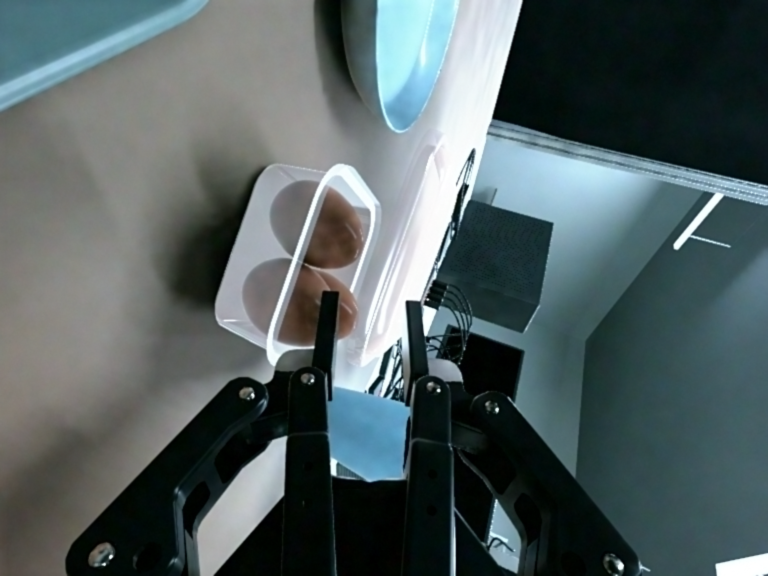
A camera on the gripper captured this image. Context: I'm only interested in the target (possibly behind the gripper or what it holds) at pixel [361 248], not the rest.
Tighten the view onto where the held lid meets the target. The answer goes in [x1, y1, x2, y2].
[260, 100, 610, 450]
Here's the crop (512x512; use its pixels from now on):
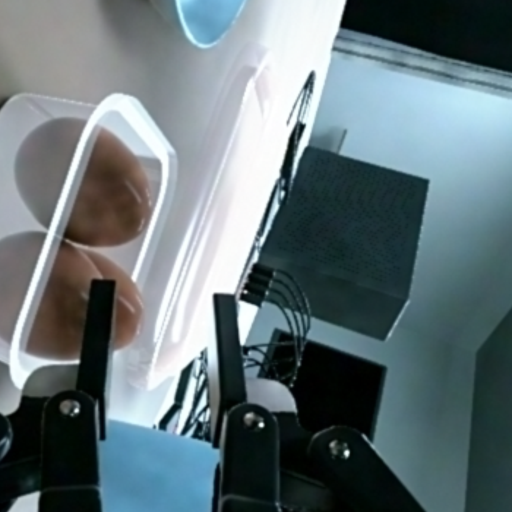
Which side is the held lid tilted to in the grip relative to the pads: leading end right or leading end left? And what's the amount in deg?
Left, 68°
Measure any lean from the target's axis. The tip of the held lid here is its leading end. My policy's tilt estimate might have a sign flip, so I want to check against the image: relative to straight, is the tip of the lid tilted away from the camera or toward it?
The tip is tilted toward the camera.
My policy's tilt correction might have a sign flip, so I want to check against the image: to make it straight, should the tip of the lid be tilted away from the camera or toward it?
The tip should be tilted away from the camera.
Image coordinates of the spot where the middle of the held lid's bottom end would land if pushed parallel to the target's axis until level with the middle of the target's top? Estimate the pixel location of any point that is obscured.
(148, 206)
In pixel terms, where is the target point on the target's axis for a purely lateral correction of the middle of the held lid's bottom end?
(206, 235)
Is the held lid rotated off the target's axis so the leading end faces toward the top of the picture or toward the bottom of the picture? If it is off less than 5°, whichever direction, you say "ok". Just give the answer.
ok
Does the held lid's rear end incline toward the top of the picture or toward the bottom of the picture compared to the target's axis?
Down
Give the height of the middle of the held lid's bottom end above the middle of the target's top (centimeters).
2.16 cm
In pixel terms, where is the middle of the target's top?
(148, 216)
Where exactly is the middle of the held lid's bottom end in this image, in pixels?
(208, 225)
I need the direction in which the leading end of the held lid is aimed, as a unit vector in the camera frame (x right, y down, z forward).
[-0.92, -0.35, 0.17]
